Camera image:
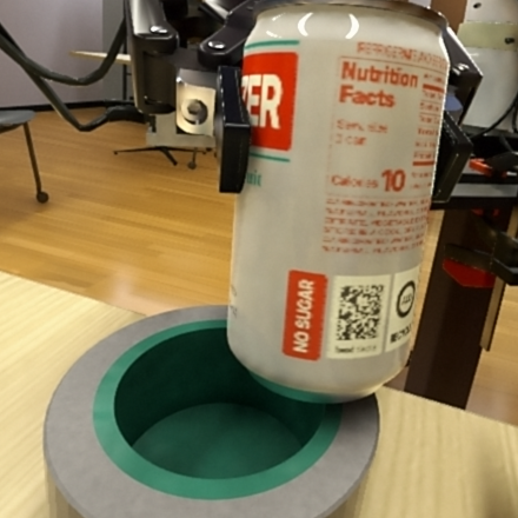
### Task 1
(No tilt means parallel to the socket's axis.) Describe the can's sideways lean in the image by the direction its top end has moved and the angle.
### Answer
Left, 3°
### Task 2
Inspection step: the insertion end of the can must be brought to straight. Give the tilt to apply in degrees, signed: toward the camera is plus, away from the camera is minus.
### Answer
-7°
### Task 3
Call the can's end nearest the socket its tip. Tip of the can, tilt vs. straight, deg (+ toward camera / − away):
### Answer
7°
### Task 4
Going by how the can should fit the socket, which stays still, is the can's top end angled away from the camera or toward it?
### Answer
The top end is angled 7 degrees away from the camera.
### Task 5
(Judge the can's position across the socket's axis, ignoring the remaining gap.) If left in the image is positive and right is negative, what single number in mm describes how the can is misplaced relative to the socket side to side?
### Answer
-27.0 mm
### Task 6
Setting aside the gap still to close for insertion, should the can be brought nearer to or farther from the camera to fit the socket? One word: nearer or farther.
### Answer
nearer
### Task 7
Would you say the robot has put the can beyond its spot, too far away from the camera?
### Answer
Yes
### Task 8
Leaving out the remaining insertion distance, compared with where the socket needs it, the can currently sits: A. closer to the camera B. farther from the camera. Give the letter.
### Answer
B
